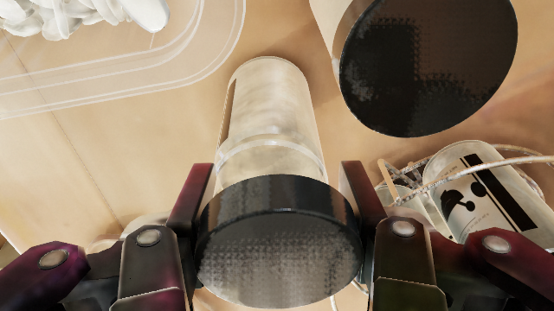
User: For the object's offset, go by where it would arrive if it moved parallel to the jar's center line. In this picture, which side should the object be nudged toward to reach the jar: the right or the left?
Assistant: It should be nudged toward the left.
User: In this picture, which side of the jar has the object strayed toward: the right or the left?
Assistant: It has strayed toward the right.
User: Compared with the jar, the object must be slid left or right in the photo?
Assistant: Left
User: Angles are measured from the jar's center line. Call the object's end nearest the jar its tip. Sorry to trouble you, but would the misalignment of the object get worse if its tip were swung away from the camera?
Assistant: No
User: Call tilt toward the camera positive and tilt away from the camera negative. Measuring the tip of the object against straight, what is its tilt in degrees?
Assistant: +4°
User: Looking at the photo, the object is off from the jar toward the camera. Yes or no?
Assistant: Yes
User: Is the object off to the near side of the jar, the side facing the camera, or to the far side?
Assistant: near
